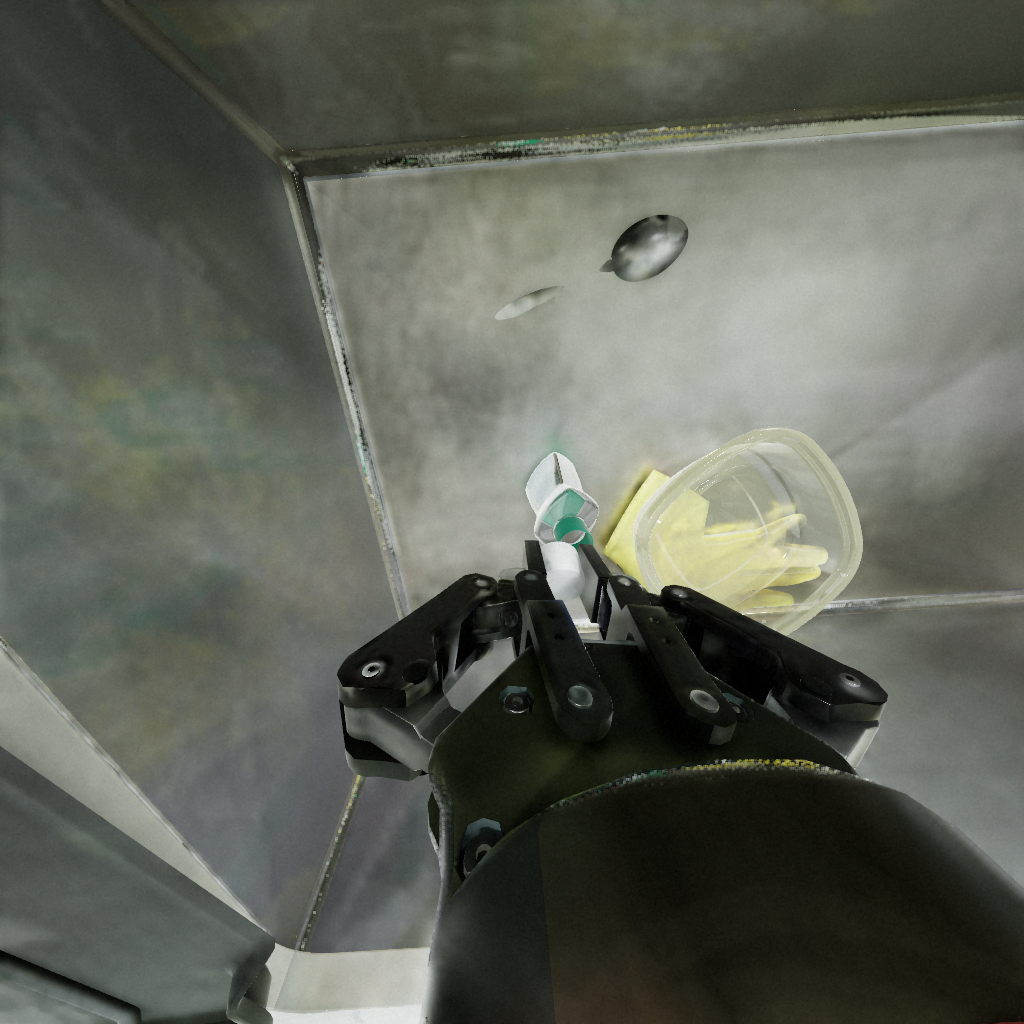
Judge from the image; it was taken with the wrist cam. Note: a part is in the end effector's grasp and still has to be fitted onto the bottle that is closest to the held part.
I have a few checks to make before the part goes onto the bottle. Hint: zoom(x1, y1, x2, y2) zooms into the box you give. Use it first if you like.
zoom(480, 460, 620, 600)
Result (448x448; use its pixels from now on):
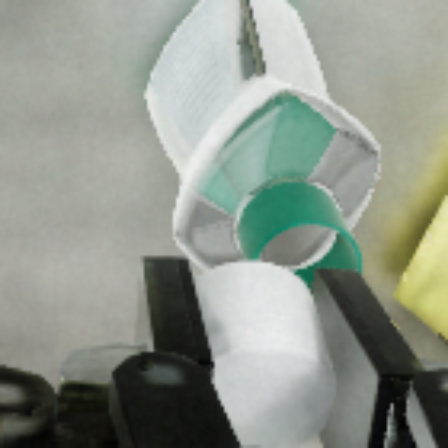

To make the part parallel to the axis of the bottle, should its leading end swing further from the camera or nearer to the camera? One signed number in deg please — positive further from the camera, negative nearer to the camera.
9

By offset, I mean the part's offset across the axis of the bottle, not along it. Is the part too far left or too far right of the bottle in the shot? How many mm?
Left, 12.6 mm

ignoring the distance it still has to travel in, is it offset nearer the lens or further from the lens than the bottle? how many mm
nearer the lens, 9.1 mm

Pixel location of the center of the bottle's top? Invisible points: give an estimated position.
[306, 270]

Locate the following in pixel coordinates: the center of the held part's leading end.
[241, 317]

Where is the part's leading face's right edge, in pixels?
[313, 298]

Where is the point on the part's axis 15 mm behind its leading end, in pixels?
[256, 386]

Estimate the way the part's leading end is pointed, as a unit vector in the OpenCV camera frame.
[-0.03, -0.55, 0.83]

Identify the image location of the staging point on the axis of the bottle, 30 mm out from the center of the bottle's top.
[345, 368]

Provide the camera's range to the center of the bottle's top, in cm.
19.3 cm

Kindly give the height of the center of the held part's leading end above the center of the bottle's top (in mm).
22.2 mm

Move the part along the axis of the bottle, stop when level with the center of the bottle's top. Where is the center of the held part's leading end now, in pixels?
[223, 250]
